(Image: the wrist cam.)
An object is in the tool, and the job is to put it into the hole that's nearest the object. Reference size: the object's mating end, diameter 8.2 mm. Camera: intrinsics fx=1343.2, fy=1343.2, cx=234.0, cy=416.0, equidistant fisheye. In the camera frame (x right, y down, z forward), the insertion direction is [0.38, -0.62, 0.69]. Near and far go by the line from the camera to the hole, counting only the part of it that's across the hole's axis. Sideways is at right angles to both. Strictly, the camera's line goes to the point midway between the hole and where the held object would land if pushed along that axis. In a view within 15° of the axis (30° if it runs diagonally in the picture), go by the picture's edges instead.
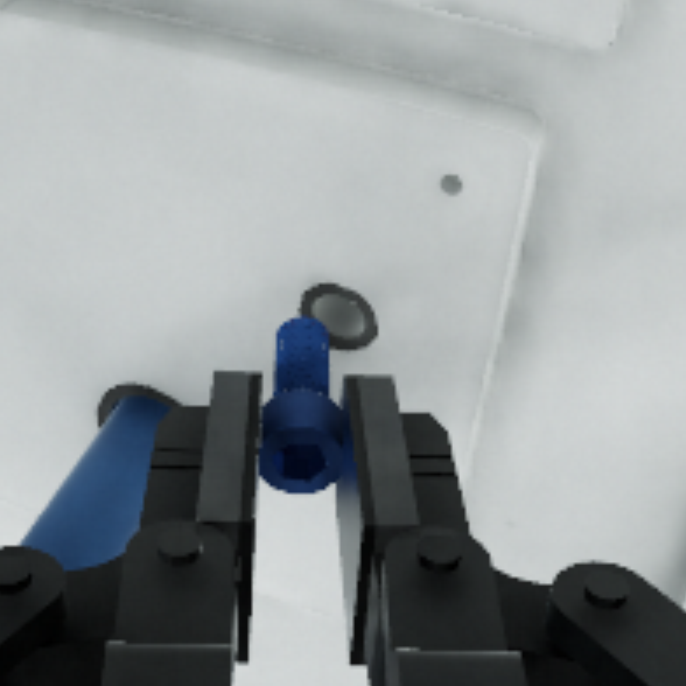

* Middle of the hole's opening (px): [338, 318]
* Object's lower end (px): [302, 335]
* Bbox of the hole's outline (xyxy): [311, 294, 365, 341]
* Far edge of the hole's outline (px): [326, 336]
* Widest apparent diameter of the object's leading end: 53 px
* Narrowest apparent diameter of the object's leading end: 42 px
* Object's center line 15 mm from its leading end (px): [300, 398]
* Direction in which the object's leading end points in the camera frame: [0.05, -0.65, 0.76]
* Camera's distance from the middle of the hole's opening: 20.8 cm
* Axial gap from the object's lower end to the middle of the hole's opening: 5.6 mm
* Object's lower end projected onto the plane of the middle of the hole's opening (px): [314, 314]
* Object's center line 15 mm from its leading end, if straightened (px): [266, 394]

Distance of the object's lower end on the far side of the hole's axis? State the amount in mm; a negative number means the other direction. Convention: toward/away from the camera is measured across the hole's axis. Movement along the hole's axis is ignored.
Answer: 1.9

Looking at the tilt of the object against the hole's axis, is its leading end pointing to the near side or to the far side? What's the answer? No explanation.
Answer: Far side

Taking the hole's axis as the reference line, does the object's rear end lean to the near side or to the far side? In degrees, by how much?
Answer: Near side, 9°

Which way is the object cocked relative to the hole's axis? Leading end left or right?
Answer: Left

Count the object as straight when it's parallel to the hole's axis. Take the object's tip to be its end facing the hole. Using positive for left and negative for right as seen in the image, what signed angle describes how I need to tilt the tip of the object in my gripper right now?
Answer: -18°
